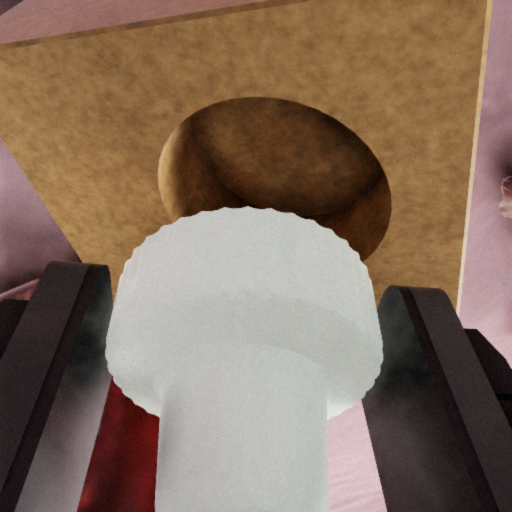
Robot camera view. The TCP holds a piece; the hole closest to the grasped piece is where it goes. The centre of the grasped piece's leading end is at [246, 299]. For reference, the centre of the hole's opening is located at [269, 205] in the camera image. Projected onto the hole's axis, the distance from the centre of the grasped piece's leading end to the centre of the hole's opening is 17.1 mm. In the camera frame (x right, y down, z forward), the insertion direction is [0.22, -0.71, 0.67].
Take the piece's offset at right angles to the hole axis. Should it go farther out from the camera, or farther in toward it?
Farther in toward the camera, 5 mm.
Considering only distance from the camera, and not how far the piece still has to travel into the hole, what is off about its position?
It is too far from the camera
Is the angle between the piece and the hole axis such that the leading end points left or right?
left
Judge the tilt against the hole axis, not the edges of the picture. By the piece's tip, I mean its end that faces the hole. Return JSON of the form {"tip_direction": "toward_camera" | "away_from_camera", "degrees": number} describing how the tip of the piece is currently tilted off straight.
{"tip_direction": "away_from_camera", "degrees": 4}
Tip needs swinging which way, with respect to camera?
Toward the camera.
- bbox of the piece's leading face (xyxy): [120, 203, 371, 366]
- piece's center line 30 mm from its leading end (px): [242, 497]
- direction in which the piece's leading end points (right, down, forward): [0.00, -0.71, 0.71]
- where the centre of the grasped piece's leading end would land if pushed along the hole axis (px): [268, 227]
